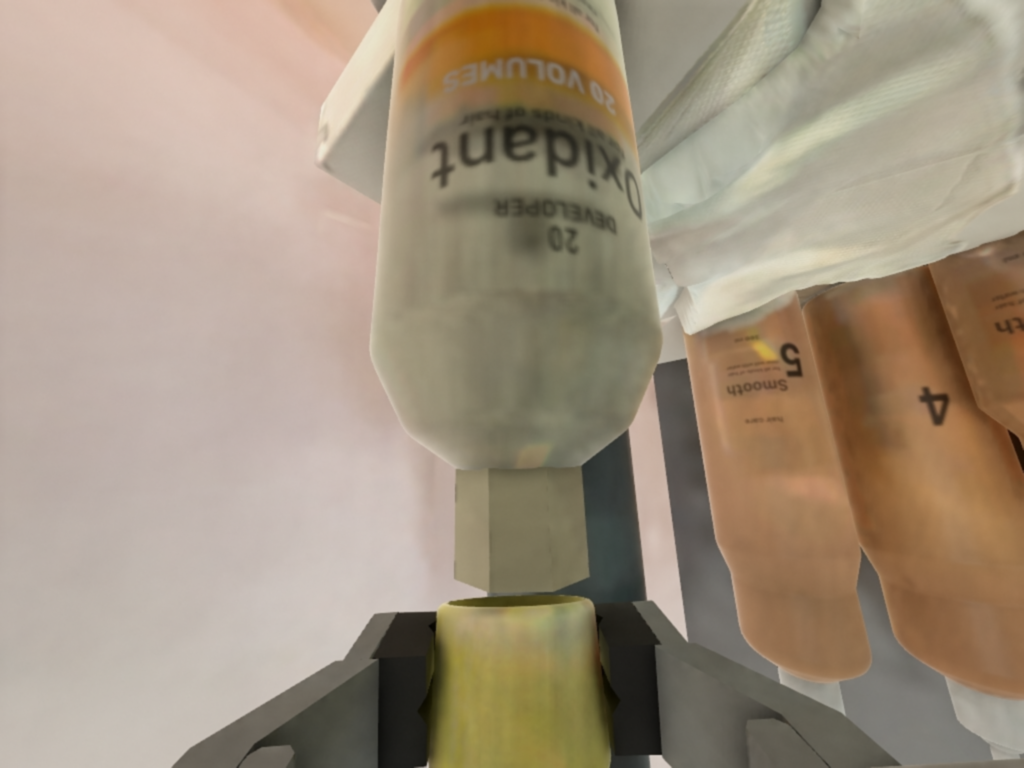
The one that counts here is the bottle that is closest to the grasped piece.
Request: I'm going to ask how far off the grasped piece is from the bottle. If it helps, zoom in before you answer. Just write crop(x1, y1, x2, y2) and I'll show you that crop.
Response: crop(360, 448, 680, 768)
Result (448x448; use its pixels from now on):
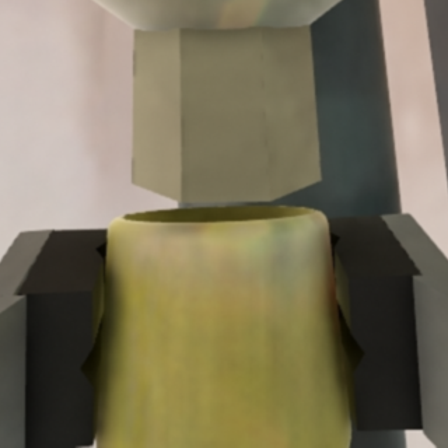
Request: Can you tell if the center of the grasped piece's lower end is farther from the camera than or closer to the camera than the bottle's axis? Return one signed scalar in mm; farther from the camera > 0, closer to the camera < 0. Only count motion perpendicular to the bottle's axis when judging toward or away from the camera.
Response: 5.4
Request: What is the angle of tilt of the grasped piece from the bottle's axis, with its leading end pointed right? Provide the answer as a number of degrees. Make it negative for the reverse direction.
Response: 0
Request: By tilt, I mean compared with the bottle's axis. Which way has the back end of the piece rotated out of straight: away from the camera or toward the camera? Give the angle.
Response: Toward the camera, 15°
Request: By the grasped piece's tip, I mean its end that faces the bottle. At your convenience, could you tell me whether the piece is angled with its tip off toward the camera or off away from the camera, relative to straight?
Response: Away
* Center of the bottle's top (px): (226, 170)
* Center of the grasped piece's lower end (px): (217, 213)
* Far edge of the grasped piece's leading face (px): (218, 205)
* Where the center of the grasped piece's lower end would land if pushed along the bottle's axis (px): (216, 160)
